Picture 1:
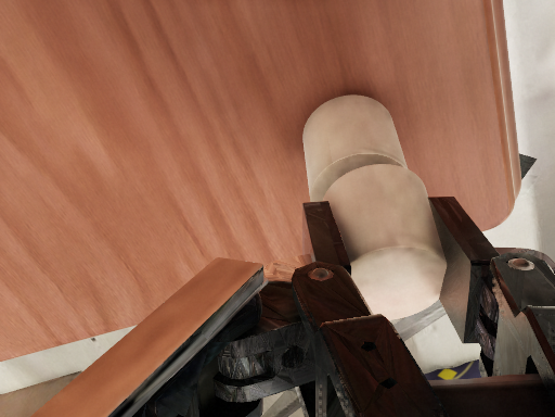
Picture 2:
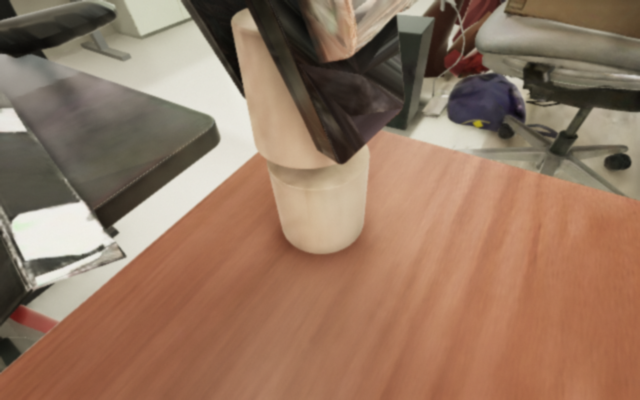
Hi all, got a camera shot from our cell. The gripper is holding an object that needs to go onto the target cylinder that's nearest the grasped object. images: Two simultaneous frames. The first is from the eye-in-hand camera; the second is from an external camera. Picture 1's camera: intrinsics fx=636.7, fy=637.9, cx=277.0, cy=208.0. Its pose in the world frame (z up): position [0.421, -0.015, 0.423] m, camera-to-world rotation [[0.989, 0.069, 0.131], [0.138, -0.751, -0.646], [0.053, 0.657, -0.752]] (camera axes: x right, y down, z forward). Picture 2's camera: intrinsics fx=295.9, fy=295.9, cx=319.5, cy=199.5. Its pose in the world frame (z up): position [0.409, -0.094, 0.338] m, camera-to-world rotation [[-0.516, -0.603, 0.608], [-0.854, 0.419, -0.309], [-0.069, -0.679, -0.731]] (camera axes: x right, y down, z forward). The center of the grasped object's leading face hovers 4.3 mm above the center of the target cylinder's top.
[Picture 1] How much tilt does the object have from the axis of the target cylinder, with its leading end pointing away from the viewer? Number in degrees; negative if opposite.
-4
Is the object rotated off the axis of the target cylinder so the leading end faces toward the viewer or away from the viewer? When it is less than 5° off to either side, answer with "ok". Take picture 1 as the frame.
ok
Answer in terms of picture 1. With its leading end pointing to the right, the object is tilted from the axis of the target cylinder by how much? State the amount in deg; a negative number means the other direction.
1
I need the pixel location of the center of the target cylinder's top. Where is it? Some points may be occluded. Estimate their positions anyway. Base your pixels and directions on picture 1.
[361, 194]
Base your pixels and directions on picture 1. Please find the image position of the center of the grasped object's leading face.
[373, 202]
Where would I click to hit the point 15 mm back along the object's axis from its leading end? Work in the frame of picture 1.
[383, 243]
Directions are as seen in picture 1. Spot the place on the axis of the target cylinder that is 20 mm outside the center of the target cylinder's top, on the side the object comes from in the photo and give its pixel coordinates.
[372, 244]
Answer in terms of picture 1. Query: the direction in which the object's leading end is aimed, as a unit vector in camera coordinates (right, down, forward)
[-0.06, -0.70, 0.71]
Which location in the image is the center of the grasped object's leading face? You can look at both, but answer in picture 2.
[308, 136]
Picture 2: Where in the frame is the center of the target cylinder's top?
[317, 152]
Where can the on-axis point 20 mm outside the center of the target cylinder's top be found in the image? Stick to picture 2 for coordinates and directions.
[311, 83]
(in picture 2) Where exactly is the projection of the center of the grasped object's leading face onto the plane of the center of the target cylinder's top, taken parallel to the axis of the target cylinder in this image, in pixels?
[309, 149]
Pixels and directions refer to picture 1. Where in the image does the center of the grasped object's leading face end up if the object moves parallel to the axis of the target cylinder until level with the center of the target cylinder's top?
[371, 192]
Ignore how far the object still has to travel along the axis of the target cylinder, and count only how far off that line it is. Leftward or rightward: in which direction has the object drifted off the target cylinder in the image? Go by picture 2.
Leftward
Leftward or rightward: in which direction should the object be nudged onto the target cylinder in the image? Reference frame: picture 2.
Rightward
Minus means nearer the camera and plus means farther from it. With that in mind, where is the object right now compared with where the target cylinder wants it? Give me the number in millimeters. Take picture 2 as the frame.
+2 mm
